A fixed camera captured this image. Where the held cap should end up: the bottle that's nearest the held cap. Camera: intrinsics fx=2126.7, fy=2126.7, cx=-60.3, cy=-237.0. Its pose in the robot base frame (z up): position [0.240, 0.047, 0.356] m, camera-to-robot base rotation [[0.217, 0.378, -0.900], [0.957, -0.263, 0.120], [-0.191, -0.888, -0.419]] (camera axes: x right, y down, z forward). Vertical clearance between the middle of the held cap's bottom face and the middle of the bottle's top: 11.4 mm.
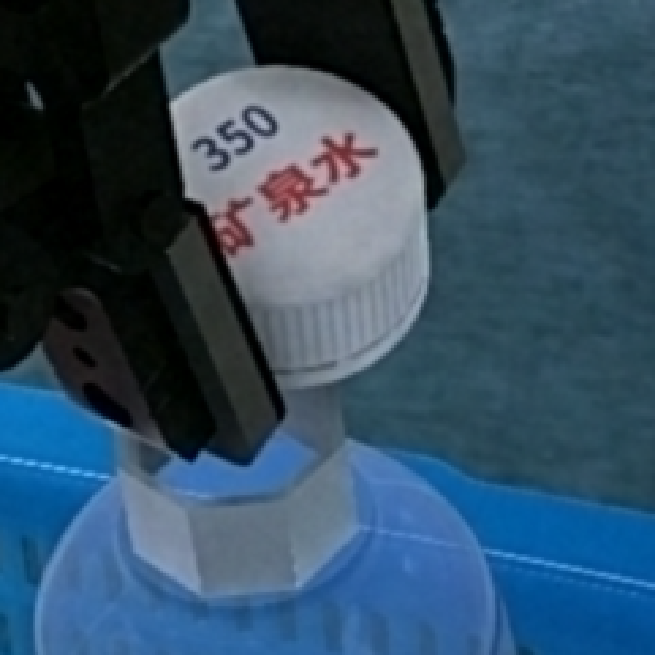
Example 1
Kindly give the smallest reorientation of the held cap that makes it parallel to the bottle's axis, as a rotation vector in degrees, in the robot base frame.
[-3, -16, 0]

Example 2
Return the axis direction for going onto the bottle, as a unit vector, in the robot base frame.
[0.00, 0.00, -1.00]

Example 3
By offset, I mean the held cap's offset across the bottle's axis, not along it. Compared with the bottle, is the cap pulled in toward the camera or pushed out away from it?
Pushed out

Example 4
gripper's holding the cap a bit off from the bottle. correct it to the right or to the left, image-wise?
to the left

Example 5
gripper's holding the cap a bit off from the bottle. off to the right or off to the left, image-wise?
to the right

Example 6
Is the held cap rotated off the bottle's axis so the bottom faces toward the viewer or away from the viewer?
Away

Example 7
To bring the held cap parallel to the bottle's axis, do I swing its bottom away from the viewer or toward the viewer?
Toward

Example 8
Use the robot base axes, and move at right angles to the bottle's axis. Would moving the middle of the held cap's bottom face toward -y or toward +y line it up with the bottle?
-y

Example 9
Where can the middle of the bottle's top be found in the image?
x=227, y=419

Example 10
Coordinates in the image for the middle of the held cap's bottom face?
x=282, y=263

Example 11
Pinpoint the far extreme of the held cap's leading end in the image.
x=262, y=149

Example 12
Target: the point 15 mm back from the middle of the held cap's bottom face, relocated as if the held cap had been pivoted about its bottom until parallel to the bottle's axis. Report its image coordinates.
x=266, y=158

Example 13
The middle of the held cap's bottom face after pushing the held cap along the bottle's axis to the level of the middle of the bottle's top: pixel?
x=294, y=339

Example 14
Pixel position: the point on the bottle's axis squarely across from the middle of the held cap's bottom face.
x=213, y=341
